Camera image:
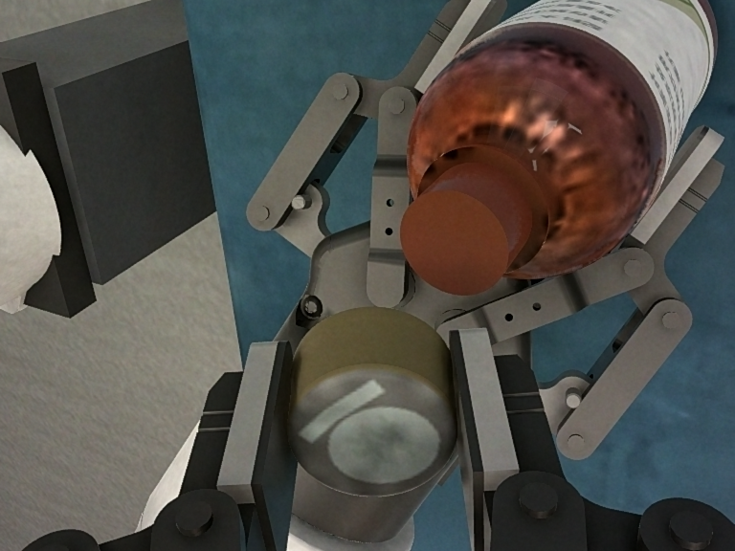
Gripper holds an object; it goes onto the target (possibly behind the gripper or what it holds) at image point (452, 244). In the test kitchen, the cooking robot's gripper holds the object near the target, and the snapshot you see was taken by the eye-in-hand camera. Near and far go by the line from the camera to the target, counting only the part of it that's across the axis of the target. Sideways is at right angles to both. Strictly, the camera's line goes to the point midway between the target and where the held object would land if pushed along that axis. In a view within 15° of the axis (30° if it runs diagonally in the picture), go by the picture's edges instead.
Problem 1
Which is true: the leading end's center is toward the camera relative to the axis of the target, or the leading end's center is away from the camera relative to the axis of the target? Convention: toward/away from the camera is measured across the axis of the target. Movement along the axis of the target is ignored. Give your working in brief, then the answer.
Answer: Leading end at (372, 374), target at (452, 244)
Gap along the axis ≈ 34.2 mm
Pushed straight on, it lands at (442, 289)
Its miss has a component of 40.5 px away from the camera
Scale that way ≈ 3.7 px/mm
Offset = 40.5 / 3.7 = 10.9 mm
Final answer: away

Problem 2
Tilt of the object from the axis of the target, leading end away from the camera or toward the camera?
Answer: away

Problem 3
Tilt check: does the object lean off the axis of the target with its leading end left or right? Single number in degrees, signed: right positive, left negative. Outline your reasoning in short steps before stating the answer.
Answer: Leading end at (372, 374)
10 mm back along its center line: (372, 408)
If it were straight, that would be at (347, 405)
The difference has a component of 21.1 px right
At about 5.61 px/mm, that's 21.1 / 5.61 = 3.8 mm
Its back end leans asin(3.8 / 10) = 22° that way, so its leading end points left
Final answer: -22

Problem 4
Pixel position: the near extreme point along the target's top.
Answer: (485, 205)

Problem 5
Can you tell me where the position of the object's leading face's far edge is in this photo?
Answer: (335, 428)

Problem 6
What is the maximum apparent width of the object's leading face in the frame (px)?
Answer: 162

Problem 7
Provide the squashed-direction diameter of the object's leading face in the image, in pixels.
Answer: 129

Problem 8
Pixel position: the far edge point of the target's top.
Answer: (422, 280)

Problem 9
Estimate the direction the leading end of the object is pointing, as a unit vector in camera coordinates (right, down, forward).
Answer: [0.02, -0.50, 0.86]

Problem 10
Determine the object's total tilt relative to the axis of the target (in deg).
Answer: 27
